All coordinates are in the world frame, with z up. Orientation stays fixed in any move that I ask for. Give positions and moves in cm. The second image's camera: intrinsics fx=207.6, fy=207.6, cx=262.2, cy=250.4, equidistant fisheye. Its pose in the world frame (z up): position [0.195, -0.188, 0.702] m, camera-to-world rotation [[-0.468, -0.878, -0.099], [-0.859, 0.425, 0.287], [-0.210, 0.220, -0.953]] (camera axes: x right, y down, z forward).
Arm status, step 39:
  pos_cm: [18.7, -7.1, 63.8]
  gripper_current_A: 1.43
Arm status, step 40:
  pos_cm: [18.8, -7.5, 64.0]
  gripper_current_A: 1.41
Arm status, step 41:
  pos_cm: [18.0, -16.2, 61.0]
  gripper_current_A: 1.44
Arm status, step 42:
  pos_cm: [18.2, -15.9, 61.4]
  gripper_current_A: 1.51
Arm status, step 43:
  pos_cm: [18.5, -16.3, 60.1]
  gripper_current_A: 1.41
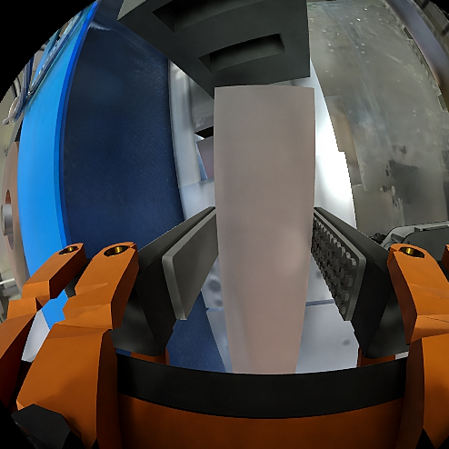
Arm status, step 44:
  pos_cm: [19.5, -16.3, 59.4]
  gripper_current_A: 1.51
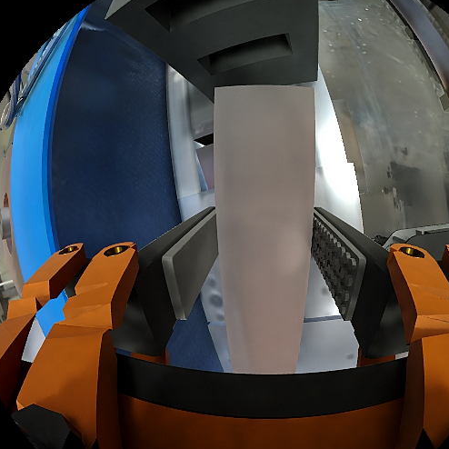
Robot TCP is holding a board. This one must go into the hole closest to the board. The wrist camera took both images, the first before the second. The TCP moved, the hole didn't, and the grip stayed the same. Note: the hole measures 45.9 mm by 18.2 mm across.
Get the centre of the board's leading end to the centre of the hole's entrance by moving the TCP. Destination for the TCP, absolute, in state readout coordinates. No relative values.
[21.9, -16.7, 60.0]
